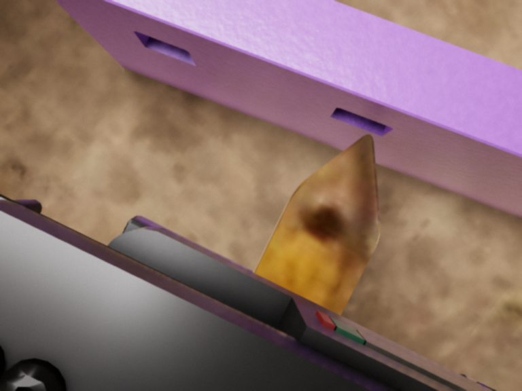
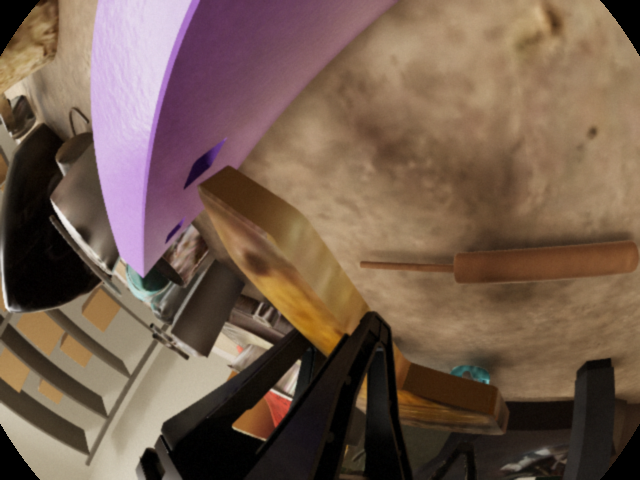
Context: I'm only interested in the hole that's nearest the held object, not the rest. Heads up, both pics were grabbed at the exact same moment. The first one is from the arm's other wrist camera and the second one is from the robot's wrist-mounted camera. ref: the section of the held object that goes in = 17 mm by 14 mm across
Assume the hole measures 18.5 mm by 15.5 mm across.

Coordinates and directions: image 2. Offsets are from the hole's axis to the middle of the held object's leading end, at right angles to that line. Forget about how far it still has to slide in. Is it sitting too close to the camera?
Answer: Yes

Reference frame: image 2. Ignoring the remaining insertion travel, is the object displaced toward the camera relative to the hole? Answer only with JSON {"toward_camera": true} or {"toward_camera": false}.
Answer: {"toward_camera": true}

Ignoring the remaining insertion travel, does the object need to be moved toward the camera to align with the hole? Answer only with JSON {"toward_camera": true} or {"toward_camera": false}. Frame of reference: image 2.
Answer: {"toward_camera": false}

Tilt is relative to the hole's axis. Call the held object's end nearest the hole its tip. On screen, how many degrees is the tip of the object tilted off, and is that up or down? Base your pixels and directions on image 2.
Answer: 9°, up
